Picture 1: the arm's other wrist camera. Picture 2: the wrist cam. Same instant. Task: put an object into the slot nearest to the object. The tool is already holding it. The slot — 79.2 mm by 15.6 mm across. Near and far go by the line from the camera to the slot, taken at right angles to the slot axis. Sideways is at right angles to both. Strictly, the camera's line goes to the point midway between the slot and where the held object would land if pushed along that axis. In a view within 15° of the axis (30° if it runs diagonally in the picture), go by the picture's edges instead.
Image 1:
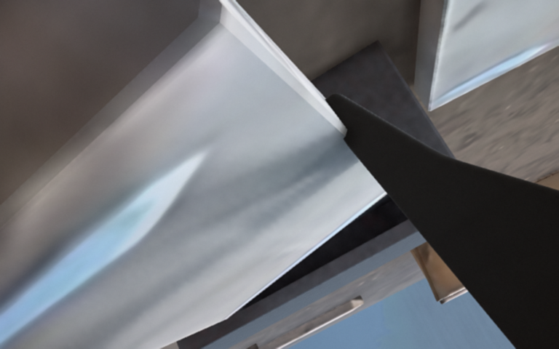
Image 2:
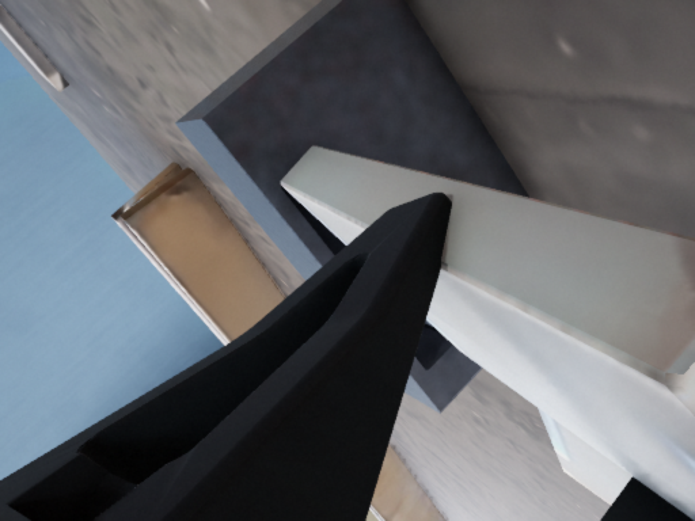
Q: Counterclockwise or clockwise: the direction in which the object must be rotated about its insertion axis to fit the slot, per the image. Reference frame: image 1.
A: clockwise
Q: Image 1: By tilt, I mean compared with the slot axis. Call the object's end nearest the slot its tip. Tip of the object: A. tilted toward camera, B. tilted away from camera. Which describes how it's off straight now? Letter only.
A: B
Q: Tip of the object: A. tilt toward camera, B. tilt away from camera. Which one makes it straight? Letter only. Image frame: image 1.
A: A
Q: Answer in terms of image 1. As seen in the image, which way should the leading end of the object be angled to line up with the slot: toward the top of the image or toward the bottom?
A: bottom
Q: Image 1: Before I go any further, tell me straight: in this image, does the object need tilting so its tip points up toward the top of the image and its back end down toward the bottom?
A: No
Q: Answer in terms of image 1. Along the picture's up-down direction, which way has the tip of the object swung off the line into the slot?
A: Upward
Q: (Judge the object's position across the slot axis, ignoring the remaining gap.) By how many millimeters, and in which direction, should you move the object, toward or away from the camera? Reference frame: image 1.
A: 6 mm toward the camera
